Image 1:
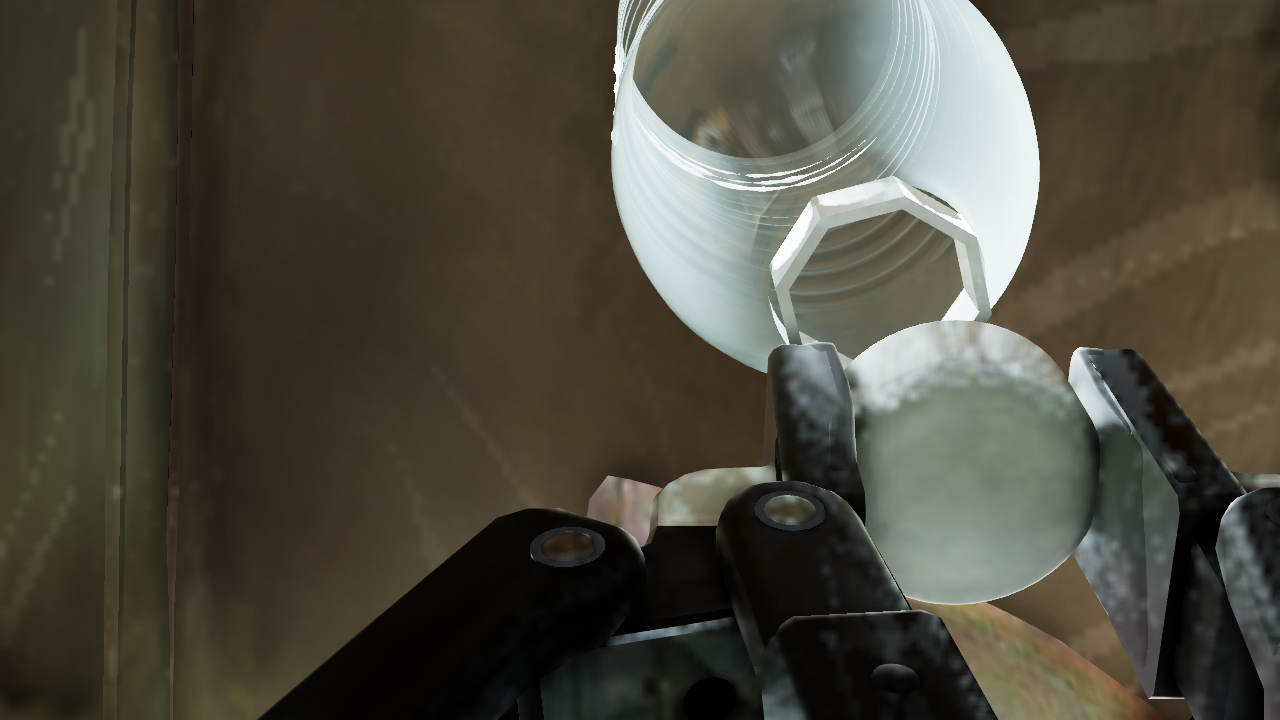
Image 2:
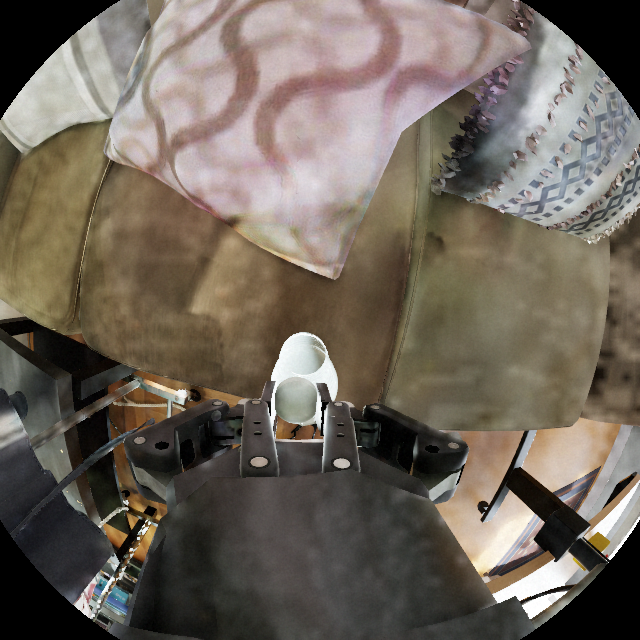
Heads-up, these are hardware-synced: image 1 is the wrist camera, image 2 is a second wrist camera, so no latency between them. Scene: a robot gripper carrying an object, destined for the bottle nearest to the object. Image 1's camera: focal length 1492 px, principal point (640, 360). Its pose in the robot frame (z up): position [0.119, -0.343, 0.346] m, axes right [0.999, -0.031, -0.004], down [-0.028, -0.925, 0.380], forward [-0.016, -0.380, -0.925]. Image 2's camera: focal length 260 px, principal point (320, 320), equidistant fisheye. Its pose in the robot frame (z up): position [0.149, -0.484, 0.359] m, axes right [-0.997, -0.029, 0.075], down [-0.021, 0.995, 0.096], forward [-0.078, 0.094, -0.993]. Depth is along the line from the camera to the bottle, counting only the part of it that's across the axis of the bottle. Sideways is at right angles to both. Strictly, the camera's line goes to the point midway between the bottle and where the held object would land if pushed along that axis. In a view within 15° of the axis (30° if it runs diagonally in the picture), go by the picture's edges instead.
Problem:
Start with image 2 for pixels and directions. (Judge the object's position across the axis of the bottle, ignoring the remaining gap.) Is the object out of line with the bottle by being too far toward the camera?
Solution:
Yes

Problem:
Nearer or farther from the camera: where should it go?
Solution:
farther

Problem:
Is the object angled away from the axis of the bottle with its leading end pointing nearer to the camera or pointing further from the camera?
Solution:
further

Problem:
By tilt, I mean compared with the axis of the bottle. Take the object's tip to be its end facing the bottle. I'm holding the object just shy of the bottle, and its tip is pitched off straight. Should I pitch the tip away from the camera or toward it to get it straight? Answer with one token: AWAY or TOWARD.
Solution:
TOWARD

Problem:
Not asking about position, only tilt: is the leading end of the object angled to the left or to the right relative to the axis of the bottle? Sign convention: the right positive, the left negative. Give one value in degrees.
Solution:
-1

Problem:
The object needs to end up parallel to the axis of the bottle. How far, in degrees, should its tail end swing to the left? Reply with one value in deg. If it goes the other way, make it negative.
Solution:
1
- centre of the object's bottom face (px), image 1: (946, 440)
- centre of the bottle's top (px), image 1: (884, 301)
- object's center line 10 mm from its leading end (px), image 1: (962, 483)
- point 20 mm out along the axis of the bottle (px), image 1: (913, 370)
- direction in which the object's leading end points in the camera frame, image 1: [0.02, -0.40, 0.91]
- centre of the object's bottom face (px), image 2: (296, 397)
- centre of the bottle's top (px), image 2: (305, 411)
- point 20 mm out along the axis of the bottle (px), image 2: (306, 424)
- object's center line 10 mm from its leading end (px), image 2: (296, 402)
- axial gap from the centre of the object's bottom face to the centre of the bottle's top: 7 mm
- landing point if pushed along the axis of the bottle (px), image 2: (296, 393)
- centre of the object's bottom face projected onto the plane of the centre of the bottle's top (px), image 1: (934, 414)
